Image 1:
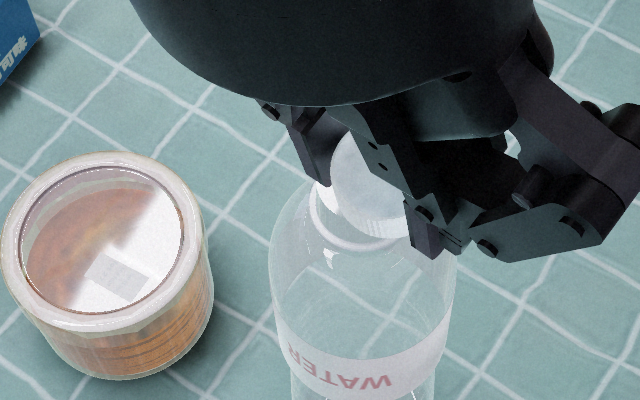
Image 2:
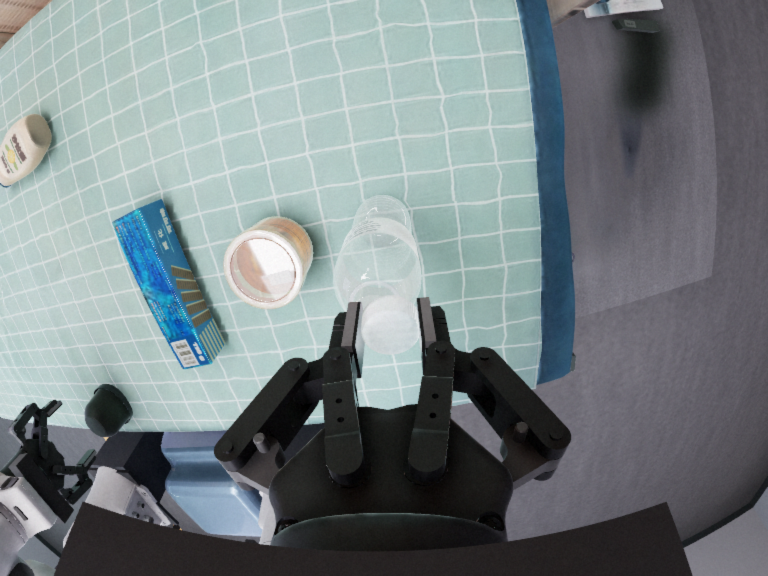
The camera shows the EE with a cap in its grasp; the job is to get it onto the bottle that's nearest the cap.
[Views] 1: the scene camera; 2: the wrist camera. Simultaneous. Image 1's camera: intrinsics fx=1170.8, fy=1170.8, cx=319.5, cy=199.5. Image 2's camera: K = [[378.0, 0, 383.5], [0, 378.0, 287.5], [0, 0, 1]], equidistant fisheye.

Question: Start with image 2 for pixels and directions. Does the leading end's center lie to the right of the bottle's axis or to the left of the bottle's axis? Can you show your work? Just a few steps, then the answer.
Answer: Leading end at [390, 317], bottle at [374, 316]
Gap along the axis ≈ 4.8 mm
Pushed straight on, it lands at [390, 313]
Its miss has a component of 16.0 px to the right
Scale that way ≈ 1.82 px/mm
Offset = 16.0 / 1.82 = 8.8 mm
Answer: Right
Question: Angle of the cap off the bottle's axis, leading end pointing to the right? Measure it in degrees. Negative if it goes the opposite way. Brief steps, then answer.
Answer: Leading end at [390, 317]
10 mm back along its center line: [390, 329]
If it were straight, that would be at [390, 327]
The difference has a component of 0.4 px to the right
At about 1.94 px/mm, that's 0.4 / 1.94 = 0.2 mm
Its rear end leans asin(0.2 / 10) = 1° that way, so its leading end points to the left
Answer: -1
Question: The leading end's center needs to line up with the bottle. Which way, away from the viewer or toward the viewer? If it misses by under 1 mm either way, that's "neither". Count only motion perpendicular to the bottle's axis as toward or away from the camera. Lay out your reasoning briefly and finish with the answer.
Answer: Image 2: leading end at [390, 317], bottle at [374, 316]
Image 1: leading end at [390, 185], bottle at [362, 179]
Let g be the gap along the axis, d the offset away from image 2's camera, and s the offset to the right in image 2
s ≈ 8.8 mm
In image 2 it looks 0.1 mm out along the axis: 0.48 g + 0.87 d - 0.04 s = 0.1
In image 1 it looks -1.8 mm out along the axis: 0.49 g - 0.61 d - 0.62 s = -1.8
Solving: g = 4.8 mm, d = -2.1 mm
Answer: Away
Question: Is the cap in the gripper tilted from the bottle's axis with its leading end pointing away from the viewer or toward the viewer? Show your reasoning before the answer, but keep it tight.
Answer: Leading end at [390, 317]
10 mm back along its center line: [390, 329]
If it were straight, that would be at [390, 327]
The difference has a component of 2.8 px away from the viewer
At about 1.67 px/mm, that's 2.8 / 1.67 = 1.7 mm
Its rear end leans asin(1.7 / 10) = 10° that way, so its leading end points toward the viewer
Answer: Toward
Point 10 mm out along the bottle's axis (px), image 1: [362, 161]
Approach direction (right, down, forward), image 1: [0.03, 0.48, 0.88]
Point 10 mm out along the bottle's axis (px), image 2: [373, 325]
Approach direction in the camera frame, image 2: [0.02, -0.42, 0.91]
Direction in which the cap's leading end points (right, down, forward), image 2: [0.00, -0.56, 0.83]
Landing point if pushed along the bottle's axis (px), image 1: [390, 194]
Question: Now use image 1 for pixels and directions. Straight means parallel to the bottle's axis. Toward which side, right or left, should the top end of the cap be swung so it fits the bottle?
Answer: right
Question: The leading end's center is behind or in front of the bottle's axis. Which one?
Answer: In front
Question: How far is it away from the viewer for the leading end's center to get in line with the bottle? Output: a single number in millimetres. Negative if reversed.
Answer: +4.6
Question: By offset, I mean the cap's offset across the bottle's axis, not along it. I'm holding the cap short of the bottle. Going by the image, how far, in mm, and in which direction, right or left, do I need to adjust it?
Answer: 7.8 mm, left
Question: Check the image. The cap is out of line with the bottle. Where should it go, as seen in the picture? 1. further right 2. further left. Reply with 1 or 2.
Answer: 2
